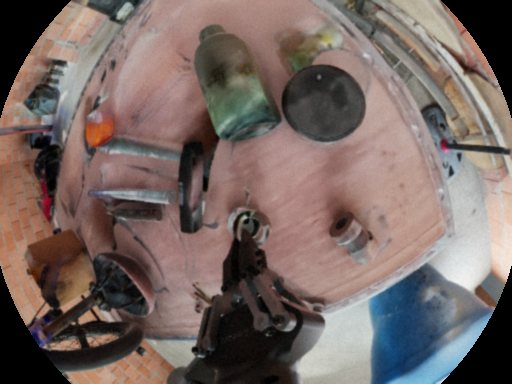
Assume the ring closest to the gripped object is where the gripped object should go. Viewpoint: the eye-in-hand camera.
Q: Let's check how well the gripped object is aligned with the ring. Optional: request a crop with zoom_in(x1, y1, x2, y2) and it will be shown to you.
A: zoom_in(210, 170, 310, 270)
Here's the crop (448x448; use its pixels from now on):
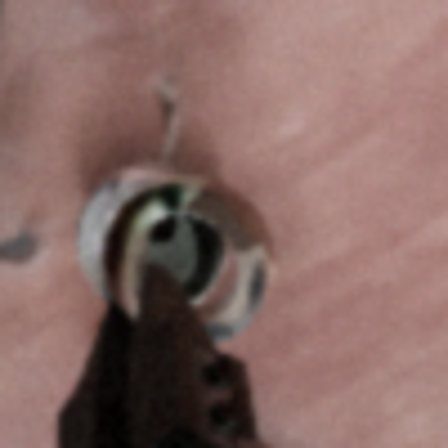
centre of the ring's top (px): [145, 248]
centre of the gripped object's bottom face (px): [195, 255]
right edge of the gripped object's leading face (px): [276, 263]
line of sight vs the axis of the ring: 29°
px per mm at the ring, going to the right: 3.9
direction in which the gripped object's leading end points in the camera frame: [0.27, -0.10, 0.96]
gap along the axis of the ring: 6 mm
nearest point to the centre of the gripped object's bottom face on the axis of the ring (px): [138, 257]
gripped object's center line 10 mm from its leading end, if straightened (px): [183, 271]
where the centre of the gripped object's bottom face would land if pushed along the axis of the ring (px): [201, 246]
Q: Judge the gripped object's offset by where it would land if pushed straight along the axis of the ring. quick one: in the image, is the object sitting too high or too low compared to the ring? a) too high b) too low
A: a
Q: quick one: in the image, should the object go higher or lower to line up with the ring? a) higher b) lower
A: b
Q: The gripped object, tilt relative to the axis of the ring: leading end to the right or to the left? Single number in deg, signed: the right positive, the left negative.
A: 1
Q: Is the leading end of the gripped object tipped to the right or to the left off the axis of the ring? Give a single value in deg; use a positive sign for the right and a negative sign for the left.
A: 1
